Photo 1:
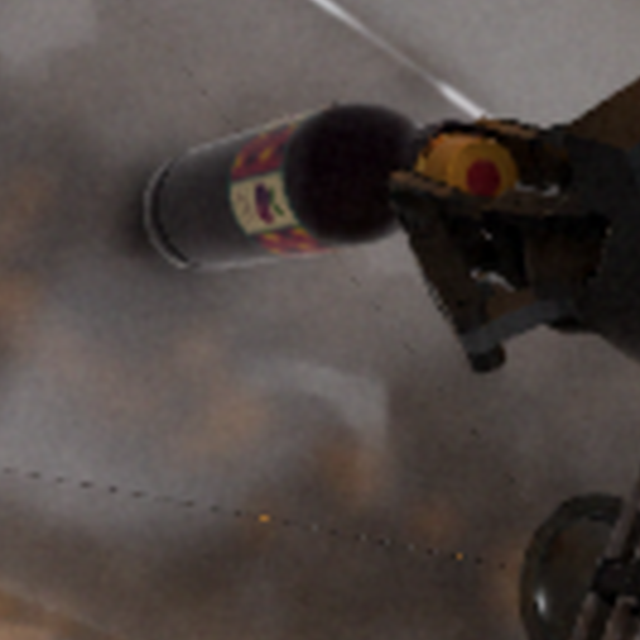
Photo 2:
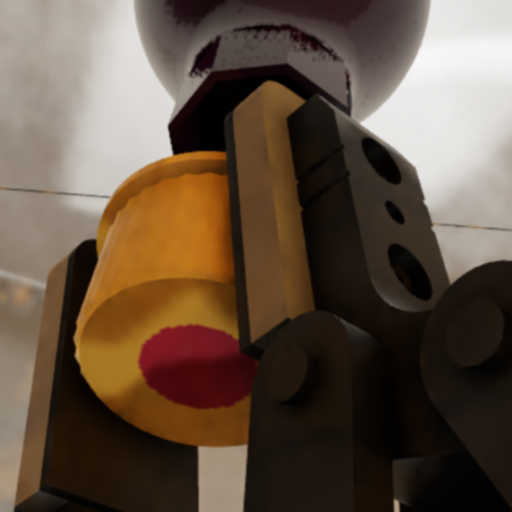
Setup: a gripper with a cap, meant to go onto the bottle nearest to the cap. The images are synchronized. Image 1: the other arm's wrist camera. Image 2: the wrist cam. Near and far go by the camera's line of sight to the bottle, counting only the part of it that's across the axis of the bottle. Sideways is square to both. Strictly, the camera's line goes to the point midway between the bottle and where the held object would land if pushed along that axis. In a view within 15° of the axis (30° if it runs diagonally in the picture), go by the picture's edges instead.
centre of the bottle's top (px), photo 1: [458, 153]
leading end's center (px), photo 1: [454, 176]
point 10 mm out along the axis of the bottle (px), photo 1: [474, 150]
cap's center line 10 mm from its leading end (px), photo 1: [468, 177]
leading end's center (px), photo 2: [220, 252]
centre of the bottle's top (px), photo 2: [261, 151]
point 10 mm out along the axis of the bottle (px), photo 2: [257, 186]
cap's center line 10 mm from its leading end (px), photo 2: [210, 306]
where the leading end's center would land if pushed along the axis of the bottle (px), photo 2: [225, 223]
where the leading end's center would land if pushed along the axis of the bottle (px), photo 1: [442, 178]

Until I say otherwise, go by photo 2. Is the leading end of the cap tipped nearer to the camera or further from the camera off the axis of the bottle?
nearer

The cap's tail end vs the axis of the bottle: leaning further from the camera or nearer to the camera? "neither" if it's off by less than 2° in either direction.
further

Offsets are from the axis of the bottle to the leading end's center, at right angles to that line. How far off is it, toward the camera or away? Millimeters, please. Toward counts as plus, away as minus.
-12.1 mm

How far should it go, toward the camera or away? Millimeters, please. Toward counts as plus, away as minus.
+12.1 mm

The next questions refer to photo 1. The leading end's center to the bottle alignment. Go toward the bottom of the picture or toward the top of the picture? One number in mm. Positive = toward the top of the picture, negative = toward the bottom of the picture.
8.5

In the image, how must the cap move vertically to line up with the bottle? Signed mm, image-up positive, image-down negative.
+8.5 mm
